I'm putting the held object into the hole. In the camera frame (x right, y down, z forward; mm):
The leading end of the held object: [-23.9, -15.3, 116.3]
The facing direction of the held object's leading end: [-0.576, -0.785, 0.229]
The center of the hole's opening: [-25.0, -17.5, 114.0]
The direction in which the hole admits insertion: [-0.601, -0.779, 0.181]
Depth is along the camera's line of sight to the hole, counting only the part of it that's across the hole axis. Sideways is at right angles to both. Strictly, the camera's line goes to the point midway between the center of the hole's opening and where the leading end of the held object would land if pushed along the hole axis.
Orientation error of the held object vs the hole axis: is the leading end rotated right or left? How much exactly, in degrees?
right, 2 degrees
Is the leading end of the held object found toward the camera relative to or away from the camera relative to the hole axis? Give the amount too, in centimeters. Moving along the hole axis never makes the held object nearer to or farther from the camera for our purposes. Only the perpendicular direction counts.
away, 0.3 cm
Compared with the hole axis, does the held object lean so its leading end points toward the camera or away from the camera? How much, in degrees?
away, 3 degrees
